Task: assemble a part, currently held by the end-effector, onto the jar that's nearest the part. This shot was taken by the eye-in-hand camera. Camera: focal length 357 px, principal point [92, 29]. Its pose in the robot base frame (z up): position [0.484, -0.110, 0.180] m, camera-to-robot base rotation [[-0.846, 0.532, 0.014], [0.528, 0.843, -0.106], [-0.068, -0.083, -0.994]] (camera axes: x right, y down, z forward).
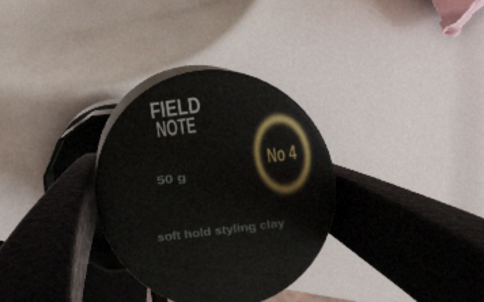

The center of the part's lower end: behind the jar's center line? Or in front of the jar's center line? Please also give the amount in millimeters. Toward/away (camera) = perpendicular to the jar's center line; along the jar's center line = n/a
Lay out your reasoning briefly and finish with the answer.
Leading end at [198, 166], jar at [119, 191]
Gap along the axis ≈ 21.3 mm
Pushed straight on, it lands at [186, 151]
Its miss has a component of 18.5 px toward the viewer
Scale that way ≈ 2.48 px/mm
Offset = 18.5 / 2.48 = 7.5 mm
So: 7.5 mm in front
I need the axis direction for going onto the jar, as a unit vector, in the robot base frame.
[0.00, 0.00, -1.00]
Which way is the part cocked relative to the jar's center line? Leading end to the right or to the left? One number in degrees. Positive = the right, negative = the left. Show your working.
Leading end at [198, 166]
10 mm back along its center line: [206, 177]
If it were straight, that would be at [205, 175]
The difference has a component of 0.5 px to the right
At about 3.05 px/mm, that's 0.5 / 3.05 = 0.2 mm
Its back end leans asin(0.2 / 10) = 1° that way, so its leading end points to the left
So: -1
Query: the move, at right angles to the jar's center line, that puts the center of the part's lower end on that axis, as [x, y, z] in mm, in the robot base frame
[32.6, -0.6, 0.0]
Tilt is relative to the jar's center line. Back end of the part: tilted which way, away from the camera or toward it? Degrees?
Away from the camera, 4°
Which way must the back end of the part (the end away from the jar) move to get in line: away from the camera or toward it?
Toward it
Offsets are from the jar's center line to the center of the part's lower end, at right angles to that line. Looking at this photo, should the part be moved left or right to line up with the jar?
It should be moved left.
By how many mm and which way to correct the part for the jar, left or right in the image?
31.7 mm left
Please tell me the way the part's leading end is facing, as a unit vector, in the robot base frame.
[0.00, -0.08, -1.00]
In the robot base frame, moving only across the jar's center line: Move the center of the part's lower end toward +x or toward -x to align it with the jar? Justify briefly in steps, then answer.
Move to the right ≈ -31.7 mm, along [-0.97, 0.25, 0.00]
Move away from the viewer ≈ 7.4 mm, along [0.25, 0.97, 0.00]
x: -31.7 × -0.97 + 7.4 × 0.25 = 32.6 mm
So: +x
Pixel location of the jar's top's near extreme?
[95, 115]
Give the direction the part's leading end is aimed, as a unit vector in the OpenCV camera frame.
[0.03, 0.01, 1.00]
